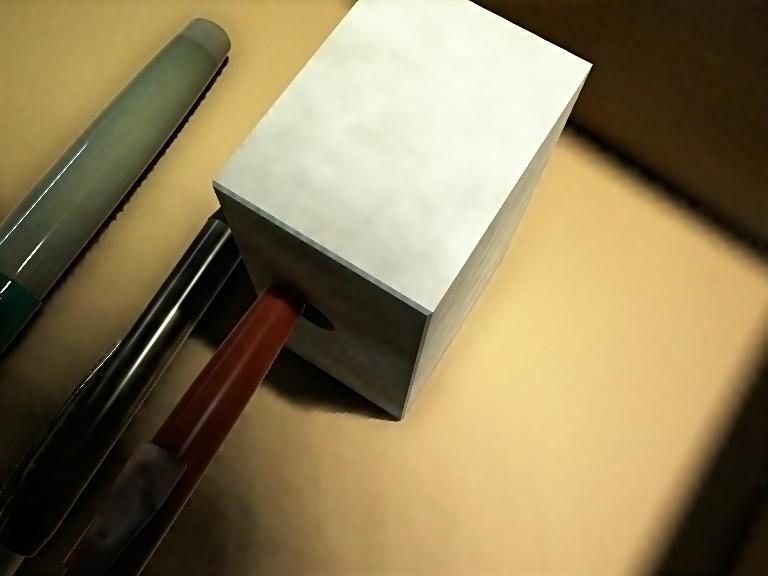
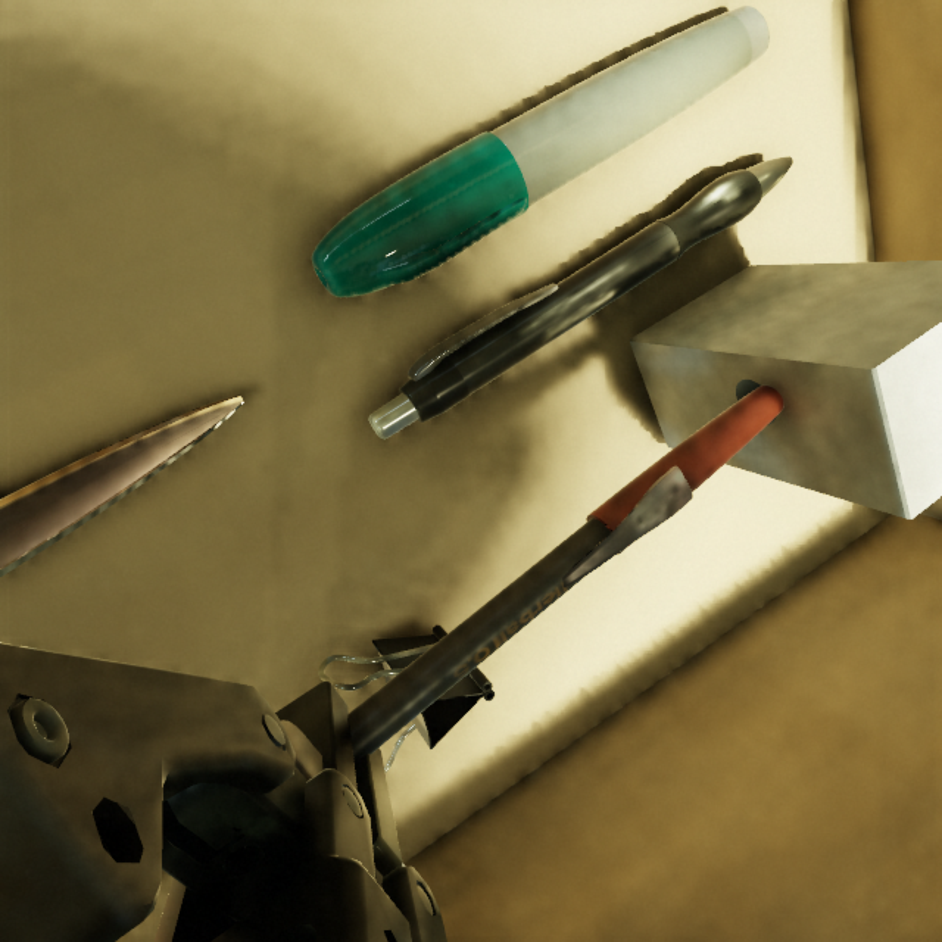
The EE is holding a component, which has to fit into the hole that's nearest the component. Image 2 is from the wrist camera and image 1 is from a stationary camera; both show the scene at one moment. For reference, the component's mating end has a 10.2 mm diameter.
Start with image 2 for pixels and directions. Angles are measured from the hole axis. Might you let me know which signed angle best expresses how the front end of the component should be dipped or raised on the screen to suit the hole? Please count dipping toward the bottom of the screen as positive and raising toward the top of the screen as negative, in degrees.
+4.4°
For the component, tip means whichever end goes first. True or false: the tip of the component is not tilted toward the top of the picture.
False
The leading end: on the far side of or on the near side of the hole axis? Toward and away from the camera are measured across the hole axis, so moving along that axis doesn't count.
Near side
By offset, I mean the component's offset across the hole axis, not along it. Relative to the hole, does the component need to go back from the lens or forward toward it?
Back from the lens, 7.5 mm.
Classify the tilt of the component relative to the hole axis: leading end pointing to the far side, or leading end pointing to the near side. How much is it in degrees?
Far side, 1.8°
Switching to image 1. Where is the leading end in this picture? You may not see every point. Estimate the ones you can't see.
(288, 294)
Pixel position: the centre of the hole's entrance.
(306, 311)
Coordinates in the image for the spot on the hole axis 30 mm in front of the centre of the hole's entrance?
(211, 445)
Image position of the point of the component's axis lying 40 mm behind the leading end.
(154, 490)
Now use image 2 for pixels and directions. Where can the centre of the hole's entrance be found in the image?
(755, 402)
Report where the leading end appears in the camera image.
(771, 397)
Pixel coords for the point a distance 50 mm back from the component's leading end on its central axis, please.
(621, 520)
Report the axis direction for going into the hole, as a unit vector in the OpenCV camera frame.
[0.82, -0.51, 0.25]
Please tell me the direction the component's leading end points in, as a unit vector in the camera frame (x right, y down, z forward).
[0.77, -0.57, 0.29]
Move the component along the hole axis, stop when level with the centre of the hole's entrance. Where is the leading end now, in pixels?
(774, 396)
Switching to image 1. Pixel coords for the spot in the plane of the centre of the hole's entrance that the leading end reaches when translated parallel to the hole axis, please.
(290, 290)
